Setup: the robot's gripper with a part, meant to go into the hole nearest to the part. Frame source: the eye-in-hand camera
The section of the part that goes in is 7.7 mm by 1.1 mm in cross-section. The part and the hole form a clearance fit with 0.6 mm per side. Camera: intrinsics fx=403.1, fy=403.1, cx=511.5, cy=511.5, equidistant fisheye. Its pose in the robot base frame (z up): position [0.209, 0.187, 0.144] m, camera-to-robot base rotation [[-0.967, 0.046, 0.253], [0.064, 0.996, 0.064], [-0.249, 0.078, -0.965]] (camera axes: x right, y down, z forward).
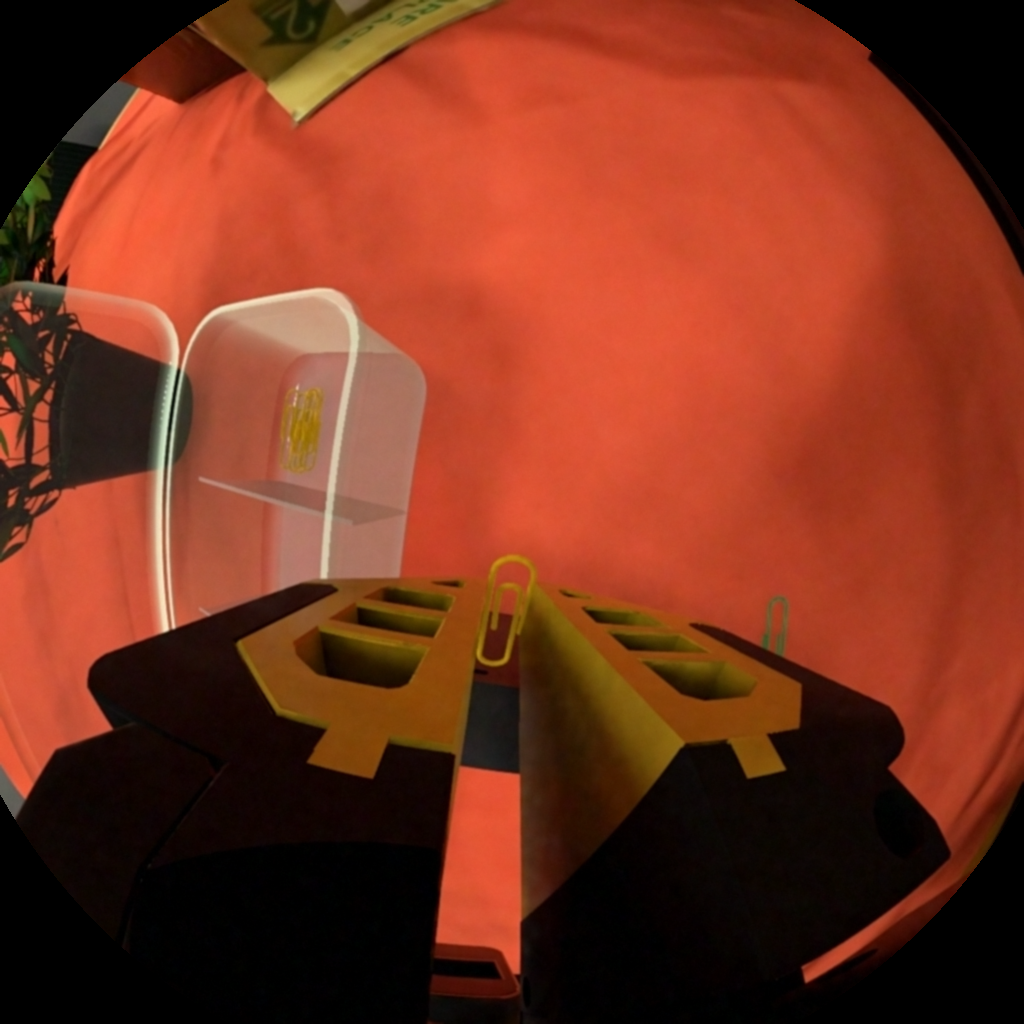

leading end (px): (491, 664)

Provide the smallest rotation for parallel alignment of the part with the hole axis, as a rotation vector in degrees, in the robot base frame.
[24, -6, 7]

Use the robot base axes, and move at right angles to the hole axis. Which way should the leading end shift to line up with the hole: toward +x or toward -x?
+x
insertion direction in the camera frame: [-0.16, 0.98, 0.12]
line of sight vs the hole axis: 60°
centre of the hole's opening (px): (470, 670)

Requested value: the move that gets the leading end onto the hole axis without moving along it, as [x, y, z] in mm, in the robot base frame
[4.5, -1.1, 0.9]

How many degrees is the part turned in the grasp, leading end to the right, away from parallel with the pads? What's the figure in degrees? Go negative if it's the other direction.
+1
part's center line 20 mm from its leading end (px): (501, 610)
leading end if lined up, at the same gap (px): (472, 661)

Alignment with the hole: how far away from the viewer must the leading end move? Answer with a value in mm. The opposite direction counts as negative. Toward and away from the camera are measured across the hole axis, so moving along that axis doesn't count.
+0.3
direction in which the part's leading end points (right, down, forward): [-0.14, 0.83, 0.54]

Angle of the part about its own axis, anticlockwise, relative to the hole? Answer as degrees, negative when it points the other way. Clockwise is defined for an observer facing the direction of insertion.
+3

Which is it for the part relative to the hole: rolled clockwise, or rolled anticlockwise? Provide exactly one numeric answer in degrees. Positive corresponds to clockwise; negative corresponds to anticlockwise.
-3

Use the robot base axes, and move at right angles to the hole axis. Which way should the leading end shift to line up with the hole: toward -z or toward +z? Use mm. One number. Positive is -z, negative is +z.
-0.9
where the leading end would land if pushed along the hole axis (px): (489, 673)

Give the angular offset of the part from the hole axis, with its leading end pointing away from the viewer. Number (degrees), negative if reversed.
+26

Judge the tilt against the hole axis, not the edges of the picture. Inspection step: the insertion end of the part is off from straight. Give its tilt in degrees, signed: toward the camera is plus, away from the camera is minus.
-26°
